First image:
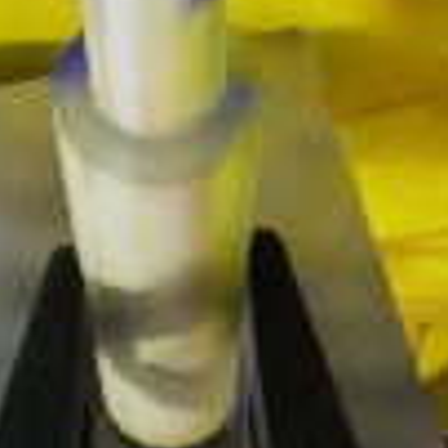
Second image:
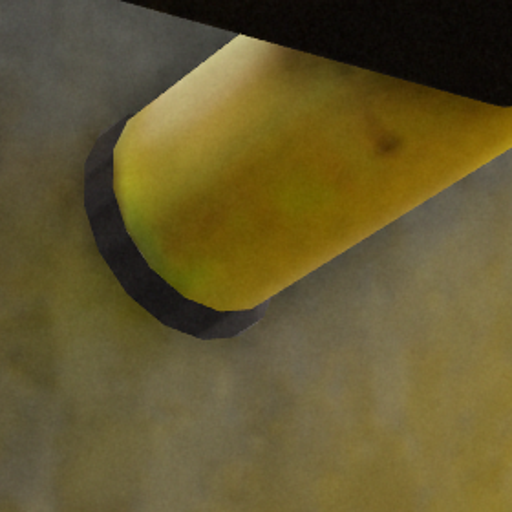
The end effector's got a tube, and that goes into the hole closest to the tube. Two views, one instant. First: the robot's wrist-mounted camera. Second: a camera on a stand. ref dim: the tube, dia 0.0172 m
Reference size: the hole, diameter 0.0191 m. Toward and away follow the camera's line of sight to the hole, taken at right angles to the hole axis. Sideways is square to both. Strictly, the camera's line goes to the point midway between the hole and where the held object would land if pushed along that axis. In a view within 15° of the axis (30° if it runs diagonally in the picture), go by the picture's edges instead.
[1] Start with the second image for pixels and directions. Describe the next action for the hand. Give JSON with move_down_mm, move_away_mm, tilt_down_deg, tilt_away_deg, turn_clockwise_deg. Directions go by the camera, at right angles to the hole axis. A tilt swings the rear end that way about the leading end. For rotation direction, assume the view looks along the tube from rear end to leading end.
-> {"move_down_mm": 0.3, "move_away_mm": -0.1, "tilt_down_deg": 0, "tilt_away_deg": -1, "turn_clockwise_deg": 0}
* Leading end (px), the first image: x=169, y=386
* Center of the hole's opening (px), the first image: x=171, y=389
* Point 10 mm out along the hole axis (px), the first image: x=171, y=365
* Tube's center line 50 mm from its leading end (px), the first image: x=163, y=228
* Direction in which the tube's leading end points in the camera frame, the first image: [0.00, 0.58, 0.81]
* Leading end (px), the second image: x=196, y=211
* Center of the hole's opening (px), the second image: x=183, y=225
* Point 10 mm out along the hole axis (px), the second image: x=266, y=167
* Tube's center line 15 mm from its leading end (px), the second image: x=328, y=119
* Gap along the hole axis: 1.9 mm
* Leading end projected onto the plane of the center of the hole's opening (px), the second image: x=181, y=221
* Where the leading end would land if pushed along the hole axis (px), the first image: x=169, y=390
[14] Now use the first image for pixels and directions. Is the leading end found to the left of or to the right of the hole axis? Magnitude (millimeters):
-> Left, 0.2 mm
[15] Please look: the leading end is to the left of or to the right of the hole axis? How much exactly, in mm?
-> Left, 0.2 mm
